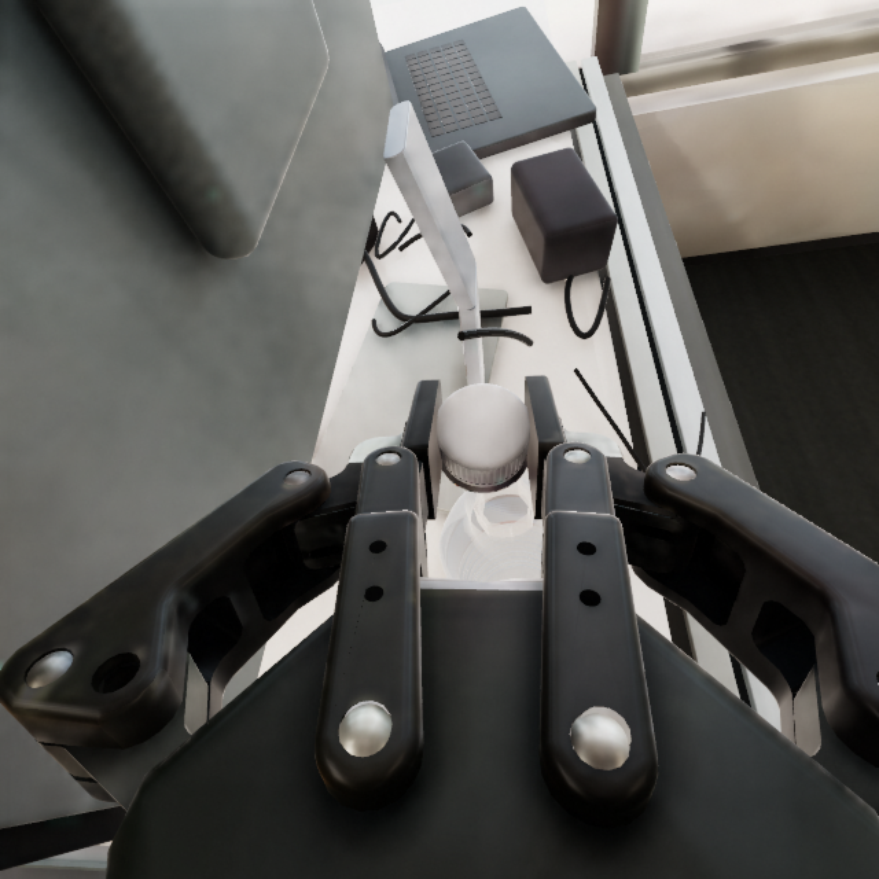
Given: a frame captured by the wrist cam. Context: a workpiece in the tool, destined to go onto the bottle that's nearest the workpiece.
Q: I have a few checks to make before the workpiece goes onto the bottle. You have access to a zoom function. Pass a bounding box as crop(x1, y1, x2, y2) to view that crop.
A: crop(420, 410, 600, 590)
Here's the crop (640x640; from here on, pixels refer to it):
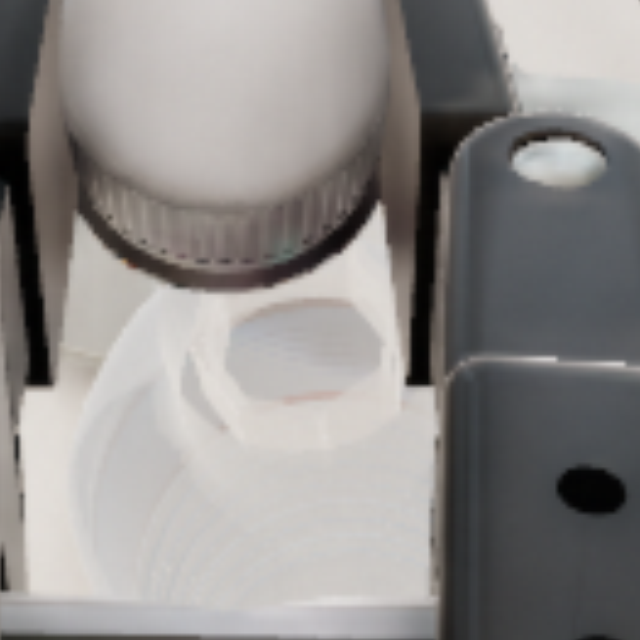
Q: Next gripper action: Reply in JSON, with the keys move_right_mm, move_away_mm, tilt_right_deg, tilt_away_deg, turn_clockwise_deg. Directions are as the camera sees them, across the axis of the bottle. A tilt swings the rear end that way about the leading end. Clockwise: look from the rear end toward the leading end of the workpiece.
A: {"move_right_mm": 3.4, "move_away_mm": -1.0, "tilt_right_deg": -4, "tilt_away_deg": 6, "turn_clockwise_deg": 0}
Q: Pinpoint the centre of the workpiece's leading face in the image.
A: (224, 136)
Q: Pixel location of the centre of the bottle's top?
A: (296, 321)
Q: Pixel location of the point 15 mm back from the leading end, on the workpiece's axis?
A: (221, 54)
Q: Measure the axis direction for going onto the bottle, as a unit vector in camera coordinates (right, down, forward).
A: [0.17, 0.51, 0.84]
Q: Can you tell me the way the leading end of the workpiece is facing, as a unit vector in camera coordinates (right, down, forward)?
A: [0.09, 0.42, 0.90]
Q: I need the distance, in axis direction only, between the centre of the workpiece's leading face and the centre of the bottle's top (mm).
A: 37 mm
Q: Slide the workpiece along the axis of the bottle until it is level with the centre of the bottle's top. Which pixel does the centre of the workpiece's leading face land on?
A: (260, 317)
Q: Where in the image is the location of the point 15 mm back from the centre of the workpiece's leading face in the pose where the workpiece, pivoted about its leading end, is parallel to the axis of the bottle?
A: (204, 37)
